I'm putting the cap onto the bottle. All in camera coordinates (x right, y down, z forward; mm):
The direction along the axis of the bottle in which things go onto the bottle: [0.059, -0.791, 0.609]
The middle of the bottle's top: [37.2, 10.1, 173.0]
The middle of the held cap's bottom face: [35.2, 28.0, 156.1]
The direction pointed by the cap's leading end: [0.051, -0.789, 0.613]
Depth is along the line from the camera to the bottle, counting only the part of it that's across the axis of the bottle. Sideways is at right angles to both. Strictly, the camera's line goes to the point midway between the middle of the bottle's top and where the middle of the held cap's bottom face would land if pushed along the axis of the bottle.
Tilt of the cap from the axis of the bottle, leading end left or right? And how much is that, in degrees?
0 degrees
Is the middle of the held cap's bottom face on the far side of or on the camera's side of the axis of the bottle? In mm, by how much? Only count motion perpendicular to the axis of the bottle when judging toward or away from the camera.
2.5 mm to the camera's side
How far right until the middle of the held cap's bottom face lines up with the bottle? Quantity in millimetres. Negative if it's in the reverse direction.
0.0
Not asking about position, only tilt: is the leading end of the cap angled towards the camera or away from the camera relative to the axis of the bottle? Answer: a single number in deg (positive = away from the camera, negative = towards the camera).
0
